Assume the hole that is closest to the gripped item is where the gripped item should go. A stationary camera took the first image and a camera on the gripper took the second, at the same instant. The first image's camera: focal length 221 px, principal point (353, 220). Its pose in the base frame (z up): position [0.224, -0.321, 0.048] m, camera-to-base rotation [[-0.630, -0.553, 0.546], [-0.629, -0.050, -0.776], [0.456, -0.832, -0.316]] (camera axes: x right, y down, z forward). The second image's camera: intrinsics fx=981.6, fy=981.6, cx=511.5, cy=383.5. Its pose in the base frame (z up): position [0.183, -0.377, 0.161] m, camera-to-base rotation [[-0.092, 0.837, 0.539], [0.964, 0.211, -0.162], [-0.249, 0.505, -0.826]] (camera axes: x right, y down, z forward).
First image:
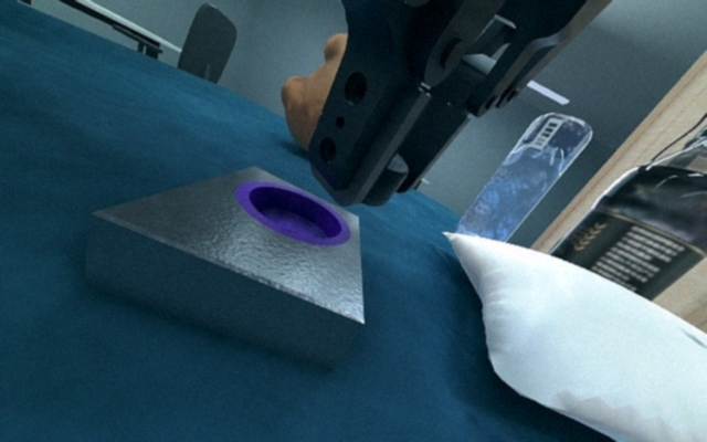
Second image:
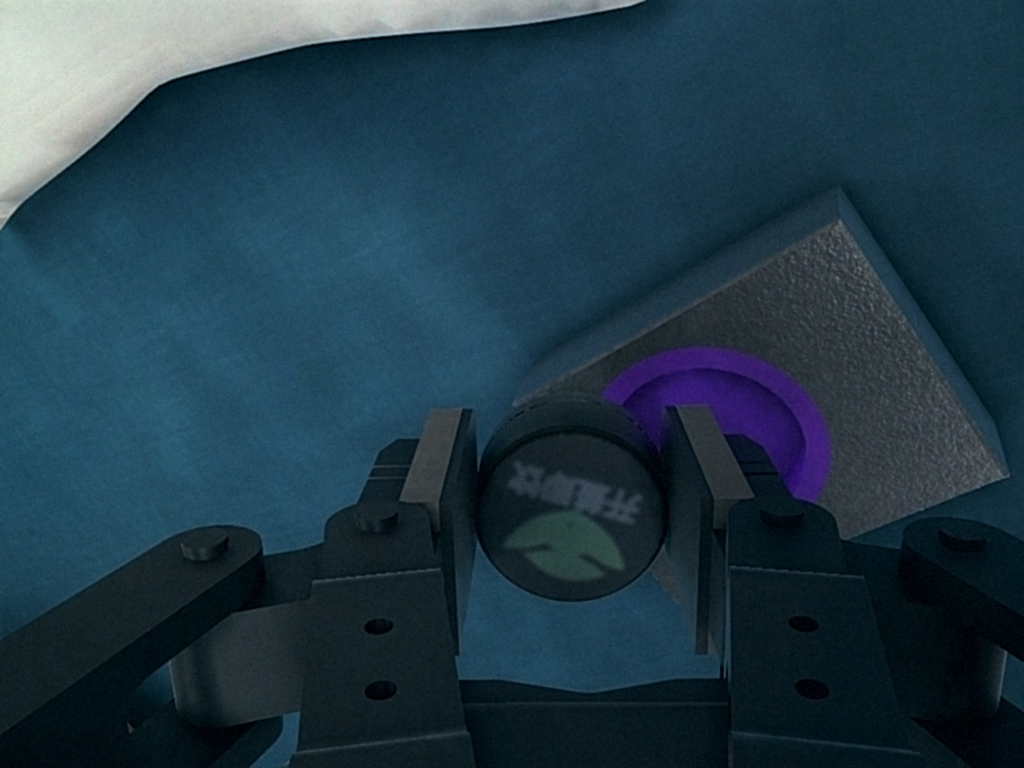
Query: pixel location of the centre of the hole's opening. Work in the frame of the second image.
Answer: (705, 452)
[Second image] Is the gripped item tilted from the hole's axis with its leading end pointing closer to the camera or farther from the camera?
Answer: farther
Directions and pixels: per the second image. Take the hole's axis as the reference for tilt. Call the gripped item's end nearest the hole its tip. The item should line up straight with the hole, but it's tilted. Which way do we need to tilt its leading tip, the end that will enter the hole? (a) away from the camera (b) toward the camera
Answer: b
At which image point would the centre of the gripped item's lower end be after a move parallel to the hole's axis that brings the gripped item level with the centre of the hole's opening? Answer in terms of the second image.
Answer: (589, 423)
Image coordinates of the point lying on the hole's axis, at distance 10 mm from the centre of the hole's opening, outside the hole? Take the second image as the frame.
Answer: (700, 486)
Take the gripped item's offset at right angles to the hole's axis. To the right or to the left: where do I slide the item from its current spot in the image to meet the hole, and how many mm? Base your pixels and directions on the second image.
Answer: To the right, 21 mm
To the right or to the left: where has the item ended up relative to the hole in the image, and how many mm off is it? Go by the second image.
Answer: To the left, 21 mm
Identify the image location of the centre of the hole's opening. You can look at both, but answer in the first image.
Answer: (299, 210)
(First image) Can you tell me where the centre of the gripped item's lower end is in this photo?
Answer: (357, 180)
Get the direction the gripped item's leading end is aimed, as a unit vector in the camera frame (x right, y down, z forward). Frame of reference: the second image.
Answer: [0.05, -0.33, 0.94]
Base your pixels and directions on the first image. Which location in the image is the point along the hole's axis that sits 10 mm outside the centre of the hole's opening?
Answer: (310, 185)
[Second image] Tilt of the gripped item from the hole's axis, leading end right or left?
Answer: left
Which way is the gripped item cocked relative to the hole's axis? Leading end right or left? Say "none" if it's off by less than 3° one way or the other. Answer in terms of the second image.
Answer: left
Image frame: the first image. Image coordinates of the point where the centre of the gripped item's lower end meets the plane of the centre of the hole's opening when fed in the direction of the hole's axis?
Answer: (339, 214)
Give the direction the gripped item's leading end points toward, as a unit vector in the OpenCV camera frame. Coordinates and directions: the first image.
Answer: [-0.48, 0.68, 0.56]
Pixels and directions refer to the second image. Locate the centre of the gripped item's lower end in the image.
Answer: (570, 477)
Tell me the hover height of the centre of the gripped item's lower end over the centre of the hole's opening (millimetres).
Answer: 16
